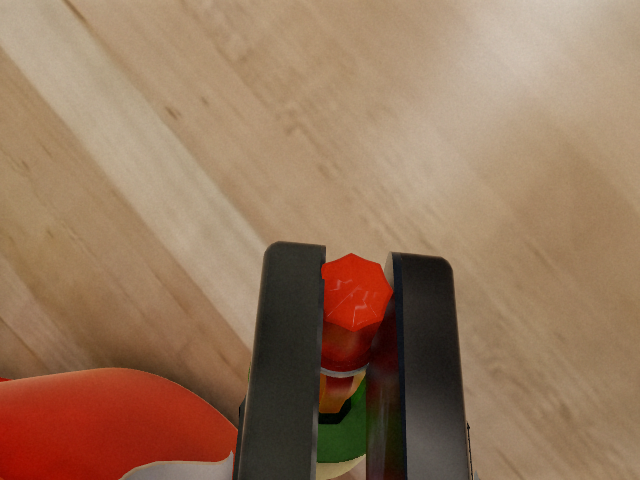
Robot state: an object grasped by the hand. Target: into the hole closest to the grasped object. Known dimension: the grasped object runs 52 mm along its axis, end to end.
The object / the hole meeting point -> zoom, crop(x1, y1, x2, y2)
crop(230, 250, 450, 470)
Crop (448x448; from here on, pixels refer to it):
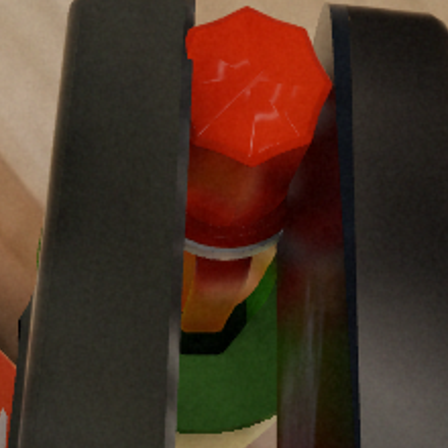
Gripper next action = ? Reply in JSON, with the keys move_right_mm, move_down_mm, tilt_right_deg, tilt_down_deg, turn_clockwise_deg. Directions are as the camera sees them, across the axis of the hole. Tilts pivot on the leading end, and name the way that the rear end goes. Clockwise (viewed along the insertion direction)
{"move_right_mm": 0.1, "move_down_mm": 0.2, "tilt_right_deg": 1, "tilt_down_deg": -2, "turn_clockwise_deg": 0}
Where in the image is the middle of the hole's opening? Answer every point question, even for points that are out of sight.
(199, 264)
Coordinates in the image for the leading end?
(200, 255)
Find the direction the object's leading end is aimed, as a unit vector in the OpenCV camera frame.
[-0.04, 0.33, 0.94]
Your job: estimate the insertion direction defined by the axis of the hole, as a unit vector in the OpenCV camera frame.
[-0.05, 0.35, 0.93]
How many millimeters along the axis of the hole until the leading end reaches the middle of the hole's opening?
Unclear when looking along the axis: about 0 to 10 mm. A look from the side would settle it.
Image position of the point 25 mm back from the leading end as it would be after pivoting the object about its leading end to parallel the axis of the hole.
(221, 186)
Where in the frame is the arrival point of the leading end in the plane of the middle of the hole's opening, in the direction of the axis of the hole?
(198, 262)
